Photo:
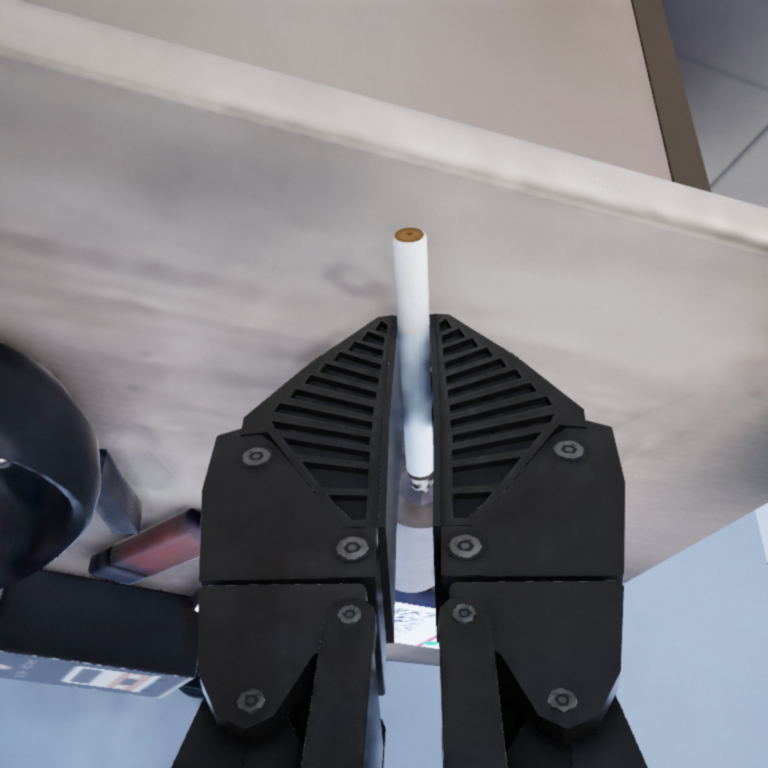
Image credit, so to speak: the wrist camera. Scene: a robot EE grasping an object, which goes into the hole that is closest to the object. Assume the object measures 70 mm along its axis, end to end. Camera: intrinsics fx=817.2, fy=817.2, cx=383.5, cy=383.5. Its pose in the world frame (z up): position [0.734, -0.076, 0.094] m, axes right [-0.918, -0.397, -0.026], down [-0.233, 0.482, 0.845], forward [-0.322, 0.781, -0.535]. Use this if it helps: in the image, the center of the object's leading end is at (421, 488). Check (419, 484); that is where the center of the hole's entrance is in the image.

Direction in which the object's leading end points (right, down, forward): [0.06, 0.77, 0.64]
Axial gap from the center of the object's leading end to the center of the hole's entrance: 2 mm
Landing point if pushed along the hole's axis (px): (420, 492)
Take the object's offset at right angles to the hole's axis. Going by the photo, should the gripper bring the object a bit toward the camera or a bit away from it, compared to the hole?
A bit away from the camera, 2 mm.
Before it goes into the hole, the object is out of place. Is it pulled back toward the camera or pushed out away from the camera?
Pulled back
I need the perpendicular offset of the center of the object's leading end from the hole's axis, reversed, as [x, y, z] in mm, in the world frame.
[0.3, 0.1, -2.0]
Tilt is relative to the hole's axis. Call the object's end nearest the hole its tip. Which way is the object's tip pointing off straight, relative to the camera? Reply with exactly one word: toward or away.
toward
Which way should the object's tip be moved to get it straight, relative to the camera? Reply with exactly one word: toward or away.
away
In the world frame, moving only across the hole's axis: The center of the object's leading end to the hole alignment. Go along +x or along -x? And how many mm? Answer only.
0 mm
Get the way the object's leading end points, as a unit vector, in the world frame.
[-0.44, 0.84, 0.30]
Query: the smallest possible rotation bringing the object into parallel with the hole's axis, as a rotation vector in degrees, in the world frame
[-16, -7, -5]
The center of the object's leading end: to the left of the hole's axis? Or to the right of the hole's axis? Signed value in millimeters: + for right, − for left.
1
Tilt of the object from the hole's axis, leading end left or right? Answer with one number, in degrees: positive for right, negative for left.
7
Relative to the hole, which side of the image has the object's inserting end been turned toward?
Right
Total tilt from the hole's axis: 18°
